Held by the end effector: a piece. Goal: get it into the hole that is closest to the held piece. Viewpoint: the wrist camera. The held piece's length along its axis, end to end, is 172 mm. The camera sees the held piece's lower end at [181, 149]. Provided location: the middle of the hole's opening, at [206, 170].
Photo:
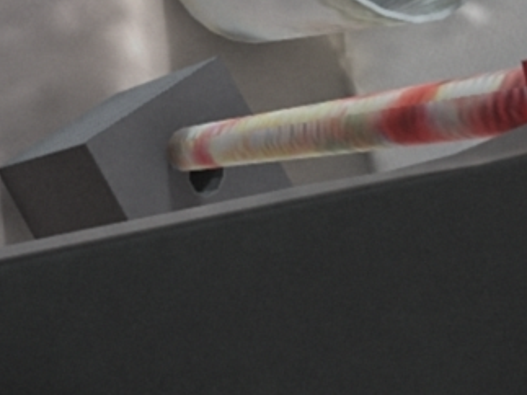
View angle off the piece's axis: 21°
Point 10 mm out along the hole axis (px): [236, 164]

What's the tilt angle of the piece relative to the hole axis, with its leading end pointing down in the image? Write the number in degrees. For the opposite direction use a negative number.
-2
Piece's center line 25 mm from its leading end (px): [253, 139]
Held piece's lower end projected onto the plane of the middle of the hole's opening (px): [179, 150]
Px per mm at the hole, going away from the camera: 6.7
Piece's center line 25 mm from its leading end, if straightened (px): [260, 130]

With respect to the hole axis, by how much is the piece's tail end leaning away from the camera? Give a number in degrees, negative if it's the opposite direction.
-2

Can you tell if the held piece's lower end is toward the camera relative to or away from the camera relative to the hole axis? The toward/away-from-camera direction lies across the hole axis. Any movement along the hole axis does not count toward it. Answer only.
Toward

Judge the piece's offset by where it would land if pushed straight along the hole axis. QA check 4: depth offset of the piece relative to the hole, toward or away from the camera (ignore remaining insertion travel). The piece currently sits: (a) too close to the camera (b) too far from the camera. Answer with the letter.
a
